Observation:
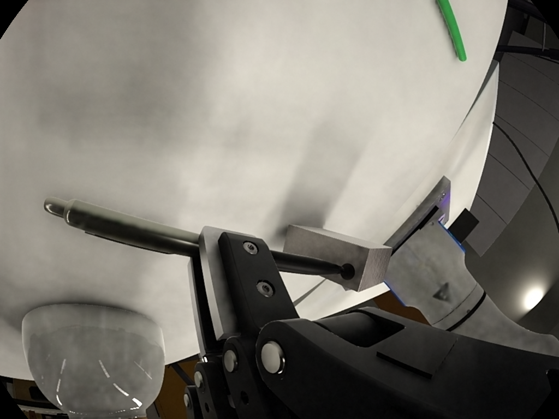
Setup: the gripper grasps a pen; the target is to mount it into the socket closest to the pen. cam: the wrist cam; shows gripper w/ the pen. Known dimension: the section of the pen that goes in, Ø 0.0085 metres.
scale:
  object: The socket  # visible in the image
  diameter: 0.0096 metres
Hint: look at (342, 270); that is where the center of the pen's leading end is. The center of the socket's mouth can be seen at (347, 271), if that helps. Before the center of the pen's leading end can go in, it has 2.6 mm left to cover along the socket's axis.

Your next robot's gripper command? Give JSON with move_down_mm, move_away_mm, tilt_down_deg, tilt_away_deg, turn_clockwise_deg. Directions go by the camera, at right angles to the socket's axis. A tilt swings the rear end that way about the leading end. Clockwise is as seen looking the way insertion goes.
{"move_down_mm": 1.3, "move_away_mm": -1.8, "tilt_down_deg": 10, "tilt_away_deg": -7, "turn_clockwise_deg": 0}
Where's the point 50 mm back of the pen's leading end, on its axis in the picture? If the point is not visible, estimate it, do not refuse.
(265, 259)
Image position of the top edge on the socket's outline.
(346, 263)
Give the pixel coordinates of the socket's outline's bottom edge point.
(348, 280)
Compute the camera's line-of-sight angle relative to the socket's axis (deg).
29°
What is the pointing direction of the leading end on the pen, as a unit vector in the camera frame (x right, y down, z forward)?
[0.80, 0.26, 0.54]
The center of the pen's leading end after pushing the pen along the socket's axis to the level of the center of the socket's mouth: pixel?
(344, 269)
